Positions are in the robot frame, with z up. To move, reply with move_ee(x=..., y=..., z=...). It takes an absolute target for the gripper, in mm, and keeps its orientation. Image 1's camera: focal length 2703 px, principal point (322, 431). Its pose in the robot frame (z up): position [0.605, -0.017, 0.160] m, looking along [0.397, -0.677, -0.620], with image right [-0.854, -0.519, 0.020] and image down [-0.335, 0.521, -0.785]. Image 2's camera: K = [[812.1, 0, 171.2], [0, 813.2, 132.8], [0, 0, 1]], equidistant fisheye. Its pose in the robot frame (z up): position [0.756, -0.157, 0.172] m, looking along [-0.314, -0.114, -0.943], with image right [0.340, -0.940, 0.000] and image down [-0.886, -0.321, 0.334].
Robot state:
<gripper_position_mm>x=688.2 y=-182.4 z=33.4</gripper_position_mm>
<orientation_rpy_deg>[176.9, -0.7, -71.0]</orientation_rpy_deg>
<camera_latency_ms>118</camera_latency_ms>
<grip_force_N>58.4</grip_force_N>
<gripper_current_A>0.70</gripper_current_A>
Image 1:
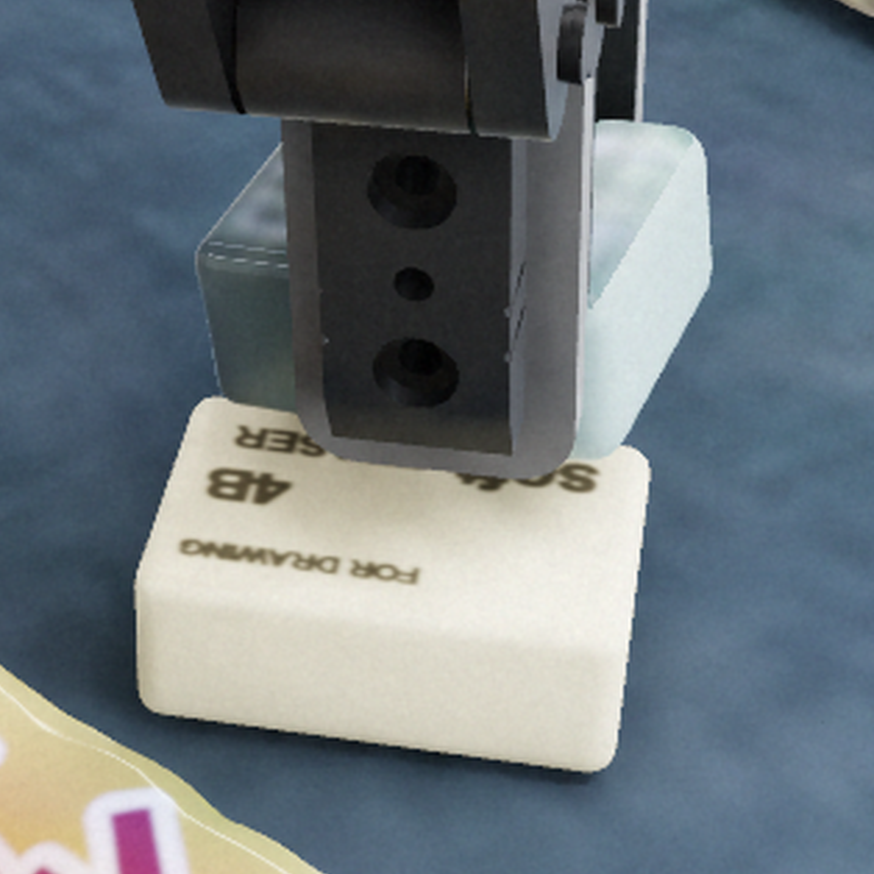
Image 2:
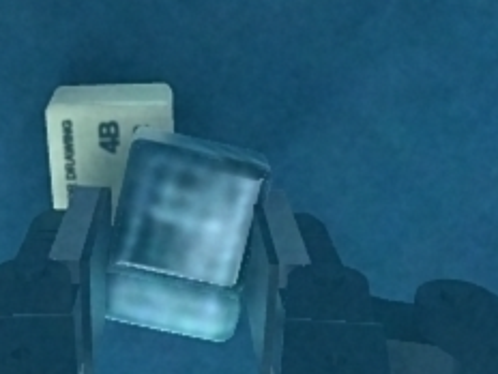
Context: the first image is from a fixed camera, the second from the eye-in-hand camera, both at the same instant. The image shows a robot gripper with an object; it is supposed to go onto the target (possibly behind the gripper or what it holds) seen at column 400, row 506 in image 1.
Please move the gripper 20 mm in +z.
move_ee(x=688.2, y=-182.4, z=53.4)

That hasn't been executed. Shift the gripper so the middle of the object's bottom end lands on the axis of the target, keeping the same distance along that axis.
move_ee(x=686.0, y=-167.6, z=33.4)
